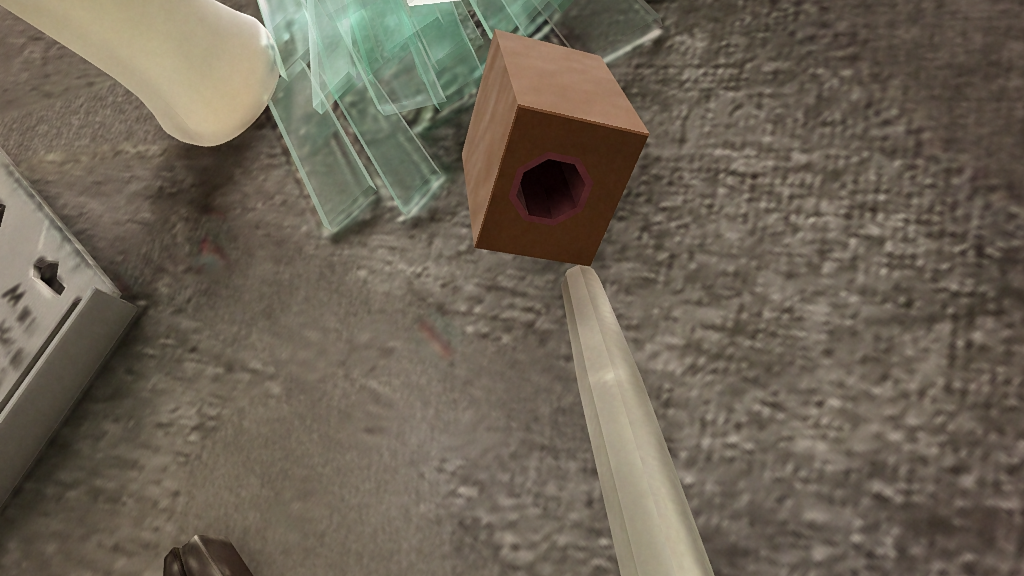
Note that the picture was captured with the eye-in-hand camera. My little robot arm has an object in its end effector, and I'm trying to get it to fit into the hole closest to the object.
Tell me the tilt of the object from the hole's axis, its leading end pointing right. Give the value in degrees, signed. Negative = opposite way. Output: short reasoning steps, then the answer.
Leading end at (578, 277)
50 mm back along its center line: (646, 508)
If it were straight, that would be at (654, 508)
The difference has a component of 6.9 px left
At about 7.5 px/mm, that's 6.9 / 7.5 = 0.9 mm
Its back end leans asin(0.9 / 50) = 1° that way, so its leading end points right
So: +1
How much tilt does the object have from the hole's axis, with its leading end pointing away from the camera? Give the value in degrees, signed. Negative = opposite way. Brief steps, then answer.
If it were straight, the object would be seen about 41° from end-on
It's seen about 40° from end-on
Its back end leans 41 - 40 = 1° toward the camera, so its leading end points away from the camera
So: +1
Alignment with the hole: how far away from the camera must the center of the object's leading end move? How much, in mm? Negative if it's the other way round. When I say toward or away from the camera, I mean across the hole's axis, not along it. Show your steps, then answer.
Leading end at (578, 277), hole at (551, 190)
Gap along the axis ≈ 28.1 mm
Pushed straight in, it lands at (553, 200)
Its miss has a component of 10.1 px away from the camera
Scale that way ≈ 3.73 px/mm
Offset = 10.1 / 3.73 = 2.7 mm
So: -2.7
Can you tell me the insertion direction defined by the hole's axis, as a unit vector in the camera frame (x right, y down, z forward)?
[-0.12, -0.64, 0.76]
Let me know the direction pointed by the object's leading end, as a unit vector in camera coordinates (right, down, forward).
[-0.10, -0.63, 0.77]
